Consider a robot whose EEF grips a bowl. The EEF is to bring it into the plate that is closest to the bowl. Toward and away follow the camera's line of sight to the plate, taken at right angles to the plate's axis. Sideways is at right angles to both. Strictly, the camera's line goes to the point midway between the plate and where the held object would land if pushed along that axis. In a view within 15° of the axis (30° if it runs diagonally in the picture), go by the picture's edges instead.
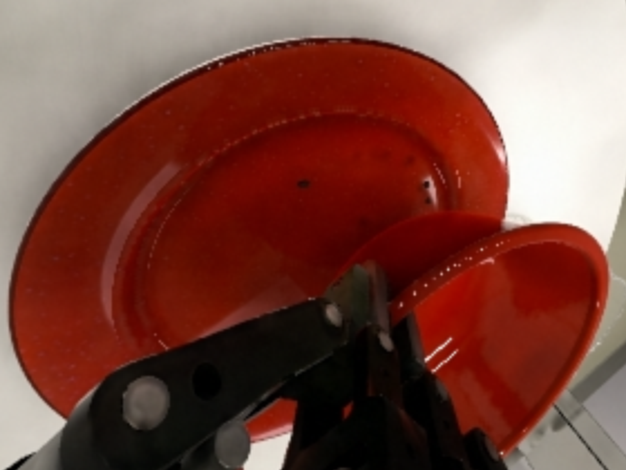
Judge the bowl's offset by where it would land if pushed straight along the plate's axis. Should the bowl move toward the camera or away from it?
toward
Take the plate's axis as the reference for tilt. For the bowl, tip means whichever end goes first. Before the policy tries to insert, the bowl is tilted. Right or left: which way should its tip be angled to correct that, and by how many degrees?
Right, 2 degrees
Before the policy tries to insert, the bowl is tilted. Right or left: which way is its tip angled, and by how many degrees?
Left, 2 degrees
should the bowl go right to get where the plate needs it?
no
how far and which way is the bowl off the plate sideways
24.1 mm right
